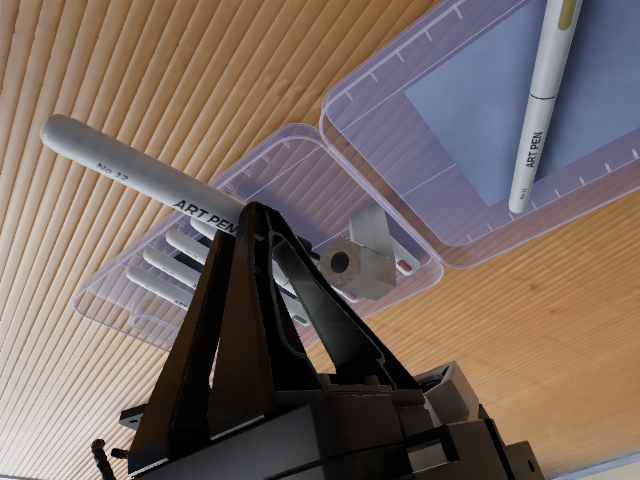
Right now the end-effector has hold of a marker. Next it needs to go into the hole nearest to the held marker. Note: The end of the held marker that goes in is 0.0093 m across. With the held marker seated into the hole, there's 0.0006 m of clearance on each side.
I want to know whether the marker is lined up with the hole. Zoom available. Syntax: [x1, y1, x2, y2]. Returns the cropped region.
[300, 230, 410, 340]
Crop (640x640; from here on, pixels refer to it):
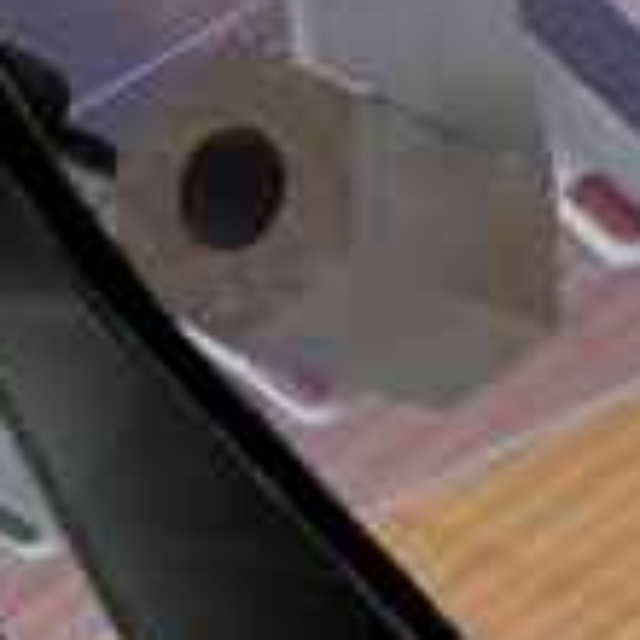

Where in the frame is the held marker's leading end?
(113, 165)

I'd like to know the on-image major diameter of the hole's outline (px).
129

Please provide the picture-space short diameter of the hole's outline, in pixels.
103

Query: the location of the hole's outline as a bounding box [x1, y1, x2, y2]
[178, 125, 285, 252]

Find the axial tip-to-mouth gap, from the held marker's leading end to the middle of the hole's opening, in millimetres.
30.7

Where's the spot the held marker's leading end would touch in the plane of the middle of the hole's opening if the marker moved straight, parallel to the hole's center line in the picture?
(343, 247)

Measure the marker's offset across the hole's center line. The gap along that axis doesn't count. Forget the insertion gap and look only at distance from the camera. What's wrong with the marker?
Too close to the camera.

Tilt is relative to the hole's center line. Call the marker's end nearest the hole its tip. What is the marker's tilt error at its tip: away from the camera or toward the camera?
The tip is off by 9° toward the camera.

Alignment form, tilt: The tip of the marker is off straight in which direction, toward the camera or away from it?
The tip is off straight by 9° toward the camera.
